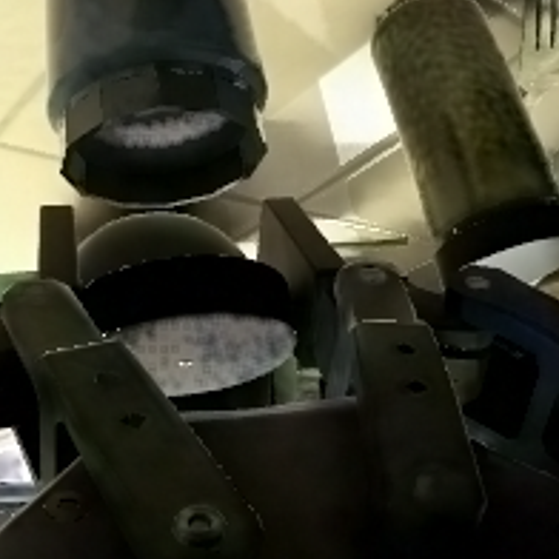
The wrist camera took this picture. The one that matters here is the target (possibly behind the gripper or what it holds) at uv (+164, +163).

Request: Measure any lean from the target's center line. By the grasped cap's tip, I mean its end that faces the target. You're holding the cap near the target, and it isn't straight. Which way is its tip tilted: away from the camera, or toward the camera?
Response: away
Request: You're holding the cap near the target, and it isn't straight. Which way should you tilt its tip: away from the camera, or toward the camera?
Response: toward
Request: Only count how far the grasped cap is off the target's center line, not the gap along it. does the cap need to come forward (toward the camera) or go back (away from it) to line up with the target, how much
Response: forward, 24.3 mm
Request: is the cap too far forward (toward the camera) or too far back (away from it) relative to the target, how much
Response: too far back, 24.3 mm
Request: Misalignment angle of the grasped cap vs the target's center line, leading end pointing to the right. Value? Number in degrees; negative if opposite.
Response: 0
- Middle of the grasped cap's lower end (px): x=179, y=305
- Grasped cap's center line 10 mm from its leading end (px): x=184, y=351
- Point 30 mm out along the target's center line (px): x=181, y=319
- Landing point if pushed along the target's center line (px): x=170, y=217
